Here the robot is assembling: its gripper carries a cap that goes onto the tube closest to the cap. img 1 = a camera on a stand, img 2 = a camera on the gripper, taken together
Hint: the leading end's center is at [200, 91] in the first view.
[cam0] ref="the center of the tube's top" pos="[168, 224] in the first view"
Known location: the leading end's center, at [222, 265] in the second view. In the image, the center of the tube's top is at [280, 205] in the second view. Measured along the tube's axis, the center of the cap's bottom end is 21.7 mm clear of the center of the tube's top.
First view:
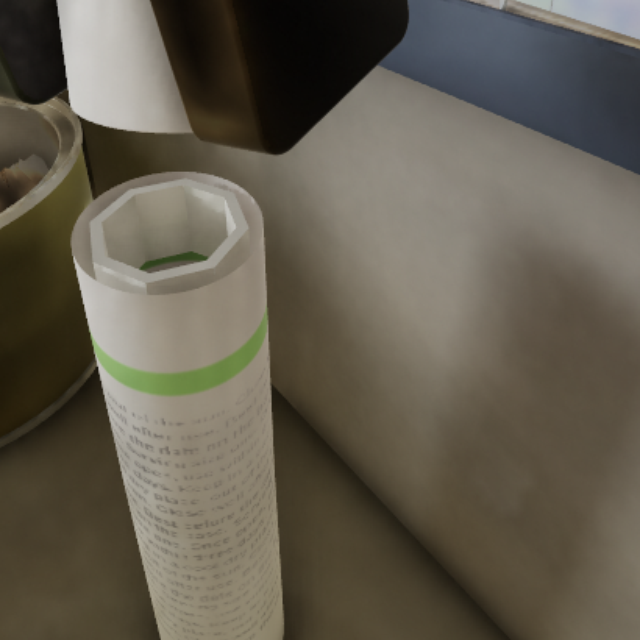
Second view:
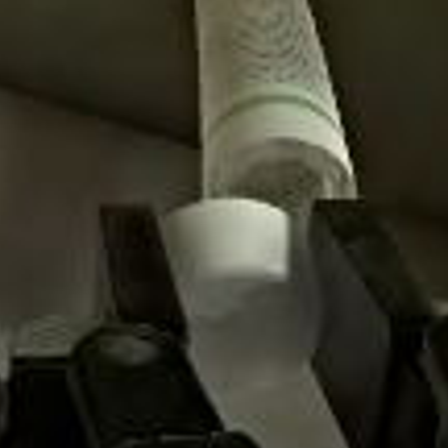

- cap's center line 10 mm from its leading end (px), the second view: [232, 315]
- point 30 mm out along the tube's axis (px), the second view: [297, 316]
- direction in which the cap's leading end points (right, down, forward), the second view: [-0.01, -0.56, 0.83]
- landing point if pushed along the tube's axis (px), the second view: [217, 189]
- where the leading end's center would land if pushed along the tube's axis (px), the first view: [218, 265]

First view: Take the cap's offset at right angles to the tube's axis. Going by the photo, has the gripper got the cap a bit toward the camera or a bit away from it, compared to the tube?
A bit toward the camera, 8.6 mm.

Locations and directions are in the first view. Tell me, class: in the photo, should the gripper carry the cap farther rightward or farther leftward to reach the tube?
It should carry it farther leftward.

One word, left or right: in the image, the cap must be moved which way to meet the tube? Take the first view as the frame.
left

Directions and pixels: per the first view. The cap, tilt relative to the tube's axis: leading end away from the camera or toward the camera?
toward

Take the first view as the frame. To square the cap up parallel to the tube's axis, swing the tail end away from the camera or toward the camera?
toward
